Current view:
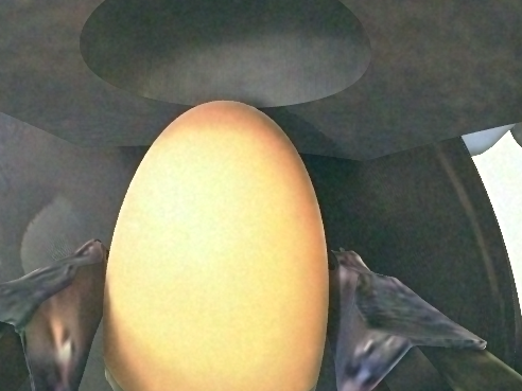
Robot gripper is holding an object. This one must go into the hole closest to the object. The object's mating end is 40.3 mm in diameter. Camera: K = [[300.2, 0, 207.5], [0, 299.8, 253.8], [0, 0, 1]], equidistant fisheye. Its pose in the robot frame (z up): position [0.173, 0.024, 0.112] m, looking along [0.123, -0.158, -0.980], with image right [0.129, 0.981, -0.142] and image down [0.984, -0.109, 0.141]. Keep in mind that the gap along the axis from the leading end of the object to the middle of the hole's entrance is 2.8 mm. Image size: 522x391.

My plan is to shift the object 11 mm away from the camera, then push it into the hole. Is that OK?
Not yet. That move goes the wrong way. Tilt the object's back end 2° towards the camera, pivoting on its leading end. Shift the object 11 mm towards the camera. Then slide it straight in.

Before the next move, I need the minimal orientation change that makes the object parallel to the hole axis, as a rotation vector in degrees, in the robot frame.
[0, -2, 1]

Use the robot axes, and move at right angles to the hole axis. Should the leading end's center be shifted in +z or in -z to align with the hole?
+z

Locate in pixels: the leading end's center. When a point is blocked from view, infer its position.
(227, 104)

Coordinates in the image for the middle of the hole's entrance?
(225, 63)

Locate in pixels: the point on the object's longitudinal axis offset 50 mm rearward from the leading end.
(212, 361)

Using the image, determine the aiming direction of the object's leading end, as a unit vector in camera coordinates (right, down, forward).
[0.05, -0.98, -0.18]

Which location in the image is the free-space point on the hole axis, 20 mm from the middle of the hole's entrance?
(220, 192)

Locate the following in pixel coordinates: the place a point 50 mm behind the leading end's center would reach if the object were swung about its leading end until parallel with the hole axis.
(216, 366)

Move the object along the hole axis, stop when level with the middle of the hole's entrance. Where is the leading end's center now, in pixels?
(227, 90)
